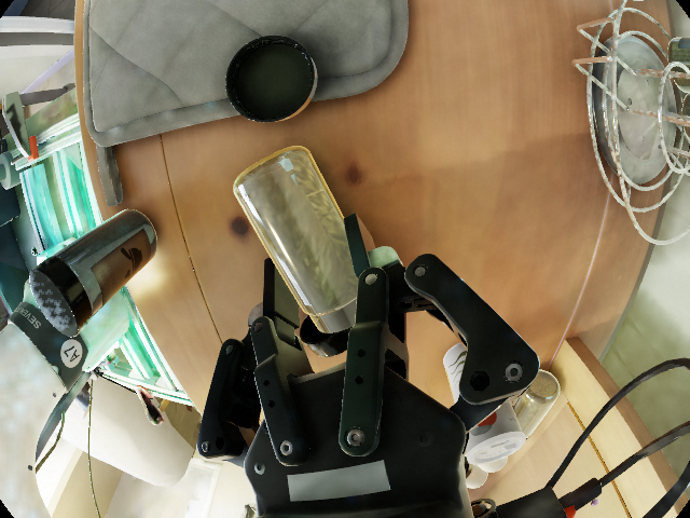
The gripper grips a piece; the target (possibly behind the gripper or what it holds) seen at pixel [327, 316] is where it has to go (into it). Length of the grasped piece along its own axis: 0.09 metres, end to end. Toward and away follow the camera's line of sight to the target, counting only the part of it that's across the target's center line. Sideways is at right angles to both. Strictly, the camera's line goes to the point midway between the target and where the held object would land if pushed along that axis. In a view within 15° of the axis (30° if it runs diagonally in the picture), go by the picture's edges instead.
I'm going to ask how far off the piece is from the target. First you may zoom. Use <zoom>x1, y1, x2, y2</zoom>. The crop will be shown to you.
<zoom>210, 180, 480, 450</zoom>
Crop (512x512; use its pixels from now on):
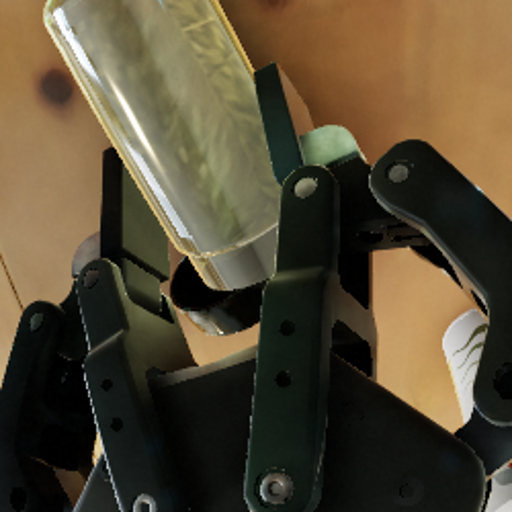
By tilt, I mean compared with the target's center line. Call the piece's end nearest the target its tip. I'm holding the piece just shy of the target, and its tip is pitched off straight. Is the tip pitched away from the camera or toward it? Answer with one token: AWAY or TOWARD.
TOWARD
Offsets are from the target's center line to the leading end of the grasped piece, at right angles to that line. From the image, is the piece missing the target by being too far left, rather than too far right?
No
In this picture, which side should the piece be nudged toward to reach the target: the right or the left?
It should be nudged toward the left.
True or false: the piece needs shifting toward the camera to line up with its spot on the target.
False
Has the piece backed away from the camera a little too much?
No
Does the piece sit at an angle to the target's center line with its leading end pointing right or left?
Left
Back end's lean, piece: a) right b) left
a
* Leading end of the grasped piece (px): (261, 245)
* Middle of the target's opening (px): (223, 258)
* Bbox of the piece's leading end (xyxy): [202, 206, 323, 290]
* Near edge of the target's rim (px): (243, 286)
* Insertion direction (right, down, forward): [0.53, 0.76, 0.38]
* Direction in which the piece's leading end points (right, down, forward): [0.45, 0.85, 0.27]
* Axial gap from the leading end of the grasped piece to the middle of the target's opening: 4.7 mm
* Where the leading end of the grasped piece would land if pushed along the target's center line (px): (270, 256)
